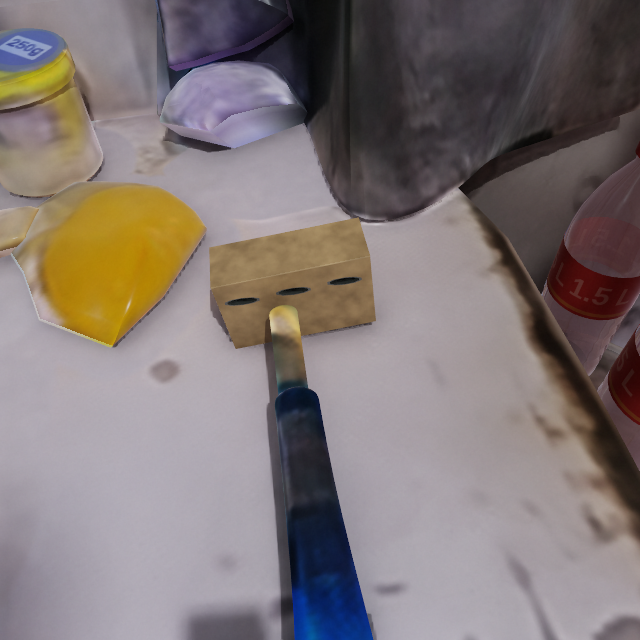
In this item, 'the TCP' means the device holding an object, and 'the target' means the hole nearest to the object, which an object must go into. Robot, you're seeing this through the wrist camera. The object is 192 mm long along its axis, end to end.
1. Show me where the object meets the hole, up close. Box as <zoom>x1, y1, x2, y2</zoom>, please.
<zoom>230, 280, 350, 400</zoom>
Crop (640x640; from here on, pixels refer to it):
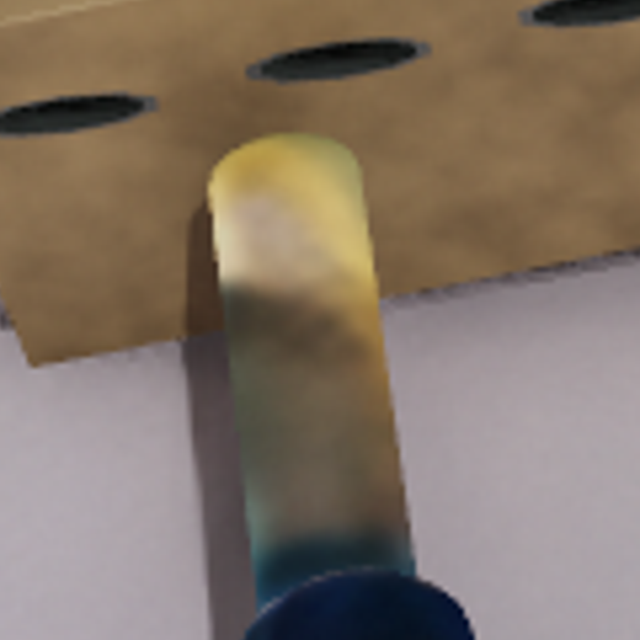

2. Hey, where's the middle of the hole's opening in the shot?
(338, 60)

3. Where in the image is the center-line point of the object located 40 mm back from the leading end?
(329, 512)

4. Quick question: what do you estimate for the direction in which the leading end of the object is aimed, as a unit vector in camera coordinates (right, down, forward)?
[-0.14, -0.76, 0.64]

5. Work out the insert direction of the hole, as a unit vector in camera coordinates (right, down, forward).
[-0.14, -0.75, 0.65]

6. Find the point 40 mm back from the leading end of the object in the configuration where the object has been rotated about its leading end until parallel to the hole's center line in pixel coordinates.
(330, 507)

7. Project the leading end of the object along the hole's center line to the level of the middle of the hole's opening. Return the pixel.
(271, 86)

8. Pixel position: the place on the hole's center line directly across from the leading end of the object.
(345, 109)

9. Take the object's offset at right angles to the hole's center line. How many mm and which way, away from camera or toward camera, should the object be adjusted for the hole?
2.0 mm toward the camera.

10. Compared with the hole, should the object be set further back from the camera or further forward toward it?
Further forward

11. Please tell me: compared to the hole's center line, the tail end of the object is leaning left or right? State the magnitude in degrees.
0 degrees

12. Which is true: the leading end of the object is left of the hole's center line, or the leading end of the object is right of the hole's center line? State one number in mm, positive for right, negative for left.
-6.1
